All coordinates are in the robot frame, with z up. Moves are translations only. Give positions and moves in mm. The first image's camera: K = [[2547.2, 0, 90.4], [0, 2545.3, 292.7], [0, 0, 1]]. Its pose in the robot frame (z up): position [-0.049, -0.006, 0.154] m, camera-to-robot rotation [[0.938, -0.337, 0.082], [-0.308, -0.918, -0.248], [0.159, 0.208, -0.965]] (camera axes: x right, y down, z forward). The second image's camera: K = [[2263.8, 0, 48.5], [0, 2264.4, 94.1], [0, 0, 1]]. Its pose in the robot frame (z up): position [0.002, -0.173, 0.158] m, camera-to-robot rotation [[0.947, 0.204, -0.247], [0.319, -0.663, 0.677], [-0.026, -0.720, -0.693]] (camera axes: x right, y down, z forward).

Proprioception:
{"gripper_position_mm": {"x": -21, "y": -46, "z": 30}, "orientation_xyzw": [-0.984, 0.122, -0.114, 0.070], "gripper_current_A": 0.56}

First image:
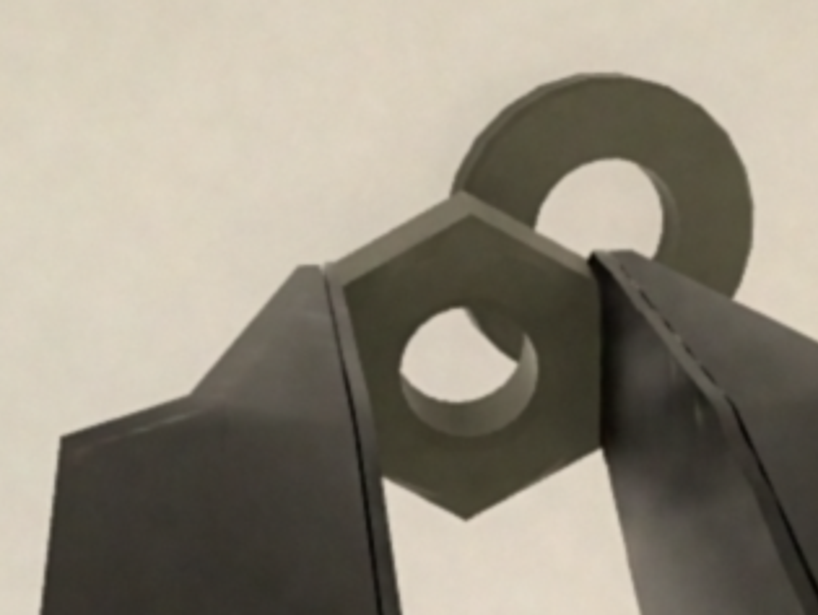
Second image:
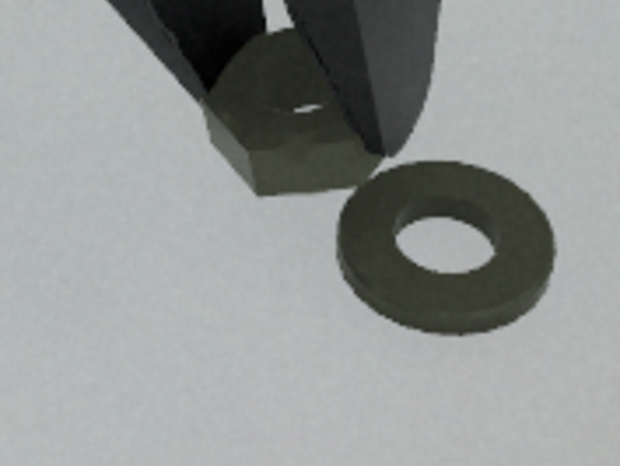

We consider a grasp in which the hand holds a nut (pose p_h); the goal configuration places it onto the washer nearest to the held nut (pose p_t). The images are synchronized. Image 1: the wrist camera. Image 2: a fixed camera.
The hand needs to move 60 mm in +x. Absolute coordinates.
{"x": 39, "y": -46, "z": 30}
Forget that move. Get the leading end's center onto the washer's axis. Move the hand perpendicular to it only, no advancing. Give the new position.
{"x": -10, "y": -46, "z": 30}
